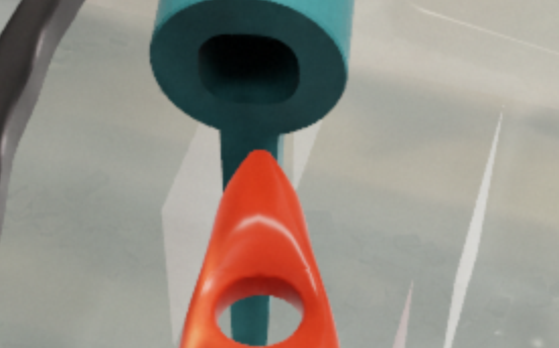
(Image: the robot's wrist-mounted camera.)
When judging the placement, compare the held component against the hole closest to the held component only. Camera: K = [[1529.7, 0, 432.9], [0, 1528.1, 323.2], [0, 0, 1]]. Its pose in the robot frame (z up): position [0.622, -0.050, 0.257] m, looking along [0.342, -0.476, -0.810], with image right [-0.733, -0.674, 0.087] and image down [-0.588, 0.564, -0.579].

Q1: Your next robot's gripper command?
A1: Tilt the held component's back end 5 deg left, pivoting on its leading end. Shift the held component 3.1 mm left and 11.4 mm to the near side. Then guide it straight in.
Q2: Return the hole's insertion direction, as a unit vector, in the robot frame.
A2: [0.65, -0.76, 0.00]
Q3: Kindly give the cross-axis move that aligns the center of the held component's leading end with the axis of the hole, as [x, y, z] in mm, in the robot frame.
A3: [1.5, 1.3, 11.6]
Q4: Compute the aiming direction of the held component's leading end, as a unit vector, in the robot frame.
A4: [0.72, -0.69, -0.01]
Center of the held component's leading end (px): x=260, y=158
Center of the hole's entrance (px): x=248, y=69
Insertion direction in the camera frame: [0.03, -0.81, 0.58]
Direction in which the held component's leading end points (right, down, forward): [-0.06, -0.81, 0.58]
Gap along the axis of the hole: 4.6 mm
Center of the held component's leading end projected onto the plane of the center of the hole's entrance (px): x=264, y=132
